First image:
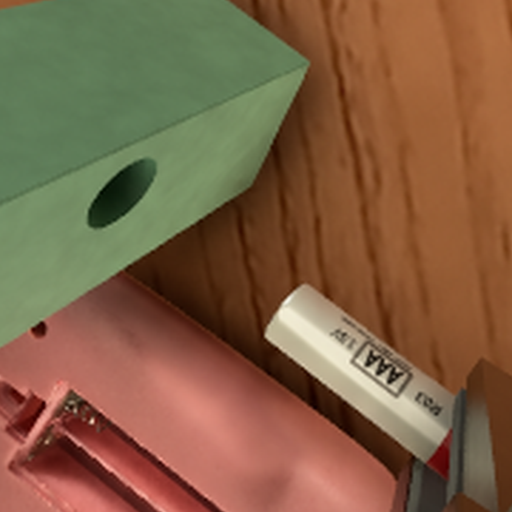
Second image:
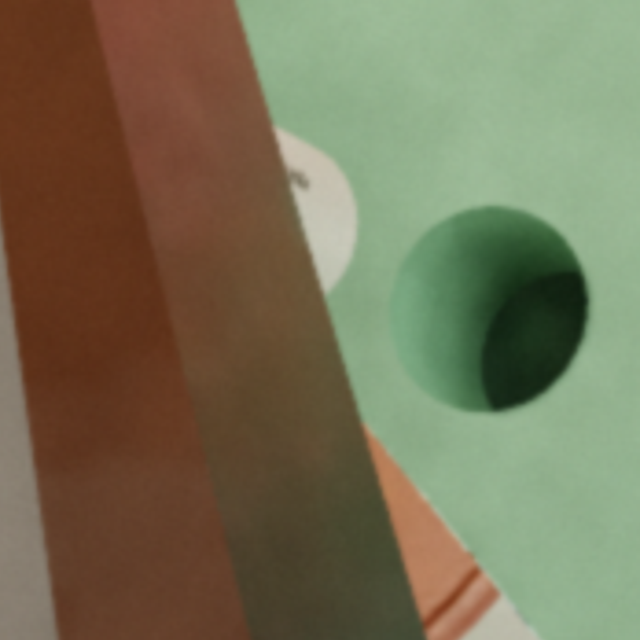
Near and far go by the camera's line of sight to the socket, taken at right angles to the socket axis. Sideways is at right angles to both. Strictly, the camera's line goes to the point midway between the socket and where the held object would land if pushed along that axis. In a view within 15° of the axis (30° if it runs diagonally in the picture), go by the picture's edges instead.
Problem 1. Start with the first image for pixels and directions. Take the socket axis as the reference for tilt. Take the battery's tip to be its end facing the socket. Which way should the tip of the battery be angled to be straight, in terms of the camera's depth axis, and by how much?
Toward the camera, 3°
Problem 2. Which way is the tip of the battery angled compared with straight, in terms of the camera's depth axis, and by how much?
Away from the camera, 3°
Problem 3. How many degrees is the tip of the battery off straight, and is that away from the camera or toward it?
3°, away from the camera
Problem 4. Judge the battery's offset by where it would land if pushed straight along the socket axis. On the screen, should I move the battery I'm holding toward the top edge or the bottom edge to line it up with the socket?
bottom
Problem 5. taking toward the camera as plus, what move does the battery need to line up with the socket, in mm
-2 mm
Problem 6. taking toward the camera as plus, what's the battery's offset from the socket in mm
+2 mm
